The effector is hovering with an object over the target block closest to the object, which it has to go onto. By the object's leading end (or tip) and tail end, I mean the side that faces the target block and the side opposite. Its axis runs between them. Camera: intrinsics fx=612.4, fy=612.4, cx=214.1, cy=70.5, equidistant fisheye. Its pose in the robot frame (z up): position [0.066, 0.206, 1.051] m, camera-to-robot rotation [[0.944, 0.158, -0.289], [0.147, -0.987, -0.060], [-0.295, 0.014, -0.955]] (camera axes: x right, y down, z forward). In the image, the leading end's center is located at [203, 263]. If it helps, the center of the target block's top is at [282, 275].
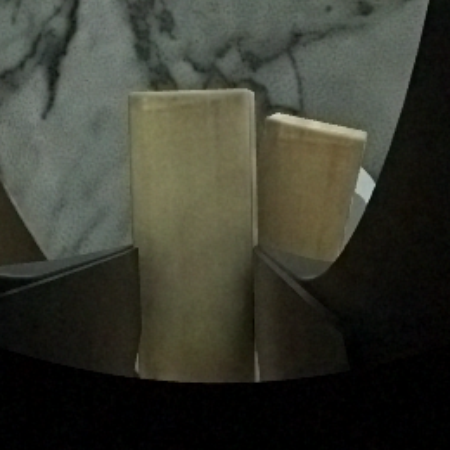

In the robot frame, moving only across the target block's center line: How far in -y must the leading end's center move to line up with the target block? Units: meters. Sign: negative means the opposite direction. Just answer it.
0.0058
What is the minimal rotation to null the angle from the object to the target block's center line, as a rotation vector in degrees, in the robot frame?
[6, -9, 0]
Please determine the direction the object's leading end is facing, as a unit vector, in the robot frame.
[-0.15, -0.11, -0.98]
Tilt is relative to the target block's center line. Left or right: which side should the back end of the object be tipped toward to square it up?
Left
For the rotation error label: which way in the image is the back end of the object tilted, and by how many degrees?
Right, 9°
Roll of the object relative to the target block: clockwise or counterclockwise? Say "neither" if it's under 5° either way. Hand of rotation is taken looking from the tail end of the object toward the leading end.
counterclockwise
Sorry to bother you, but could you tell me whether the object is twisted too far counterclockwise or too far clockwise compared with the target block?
Counterclockwise
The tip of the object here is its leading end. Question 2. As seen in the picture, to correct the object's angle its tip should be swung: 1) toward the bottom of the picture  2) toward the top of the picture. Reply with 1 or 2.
2
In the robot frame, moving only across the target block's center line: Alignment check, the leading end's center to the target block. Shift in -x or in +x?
+x
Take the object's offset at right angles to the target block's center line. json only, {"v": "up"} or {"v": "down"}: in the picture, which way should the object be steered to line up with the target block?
{"v": "down"}
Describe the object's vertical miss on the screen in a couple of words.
Too far up
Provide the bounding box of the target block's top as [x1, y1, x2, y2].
[206, 115, 367, 412]
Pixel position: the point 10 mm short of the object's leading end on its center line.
[195, 274]
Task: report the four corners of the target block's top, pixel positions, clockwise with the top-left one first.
[263, 115], [367, 137], [296, 412], [206, 386]
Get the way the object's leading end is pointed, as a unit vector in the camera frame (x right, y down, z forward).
[0.13, 0.07, 0.99]
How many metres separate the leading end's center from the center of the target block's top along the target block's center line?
0.0185 m
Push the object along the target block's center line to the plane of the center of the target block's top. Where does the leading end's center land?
[226, 240]
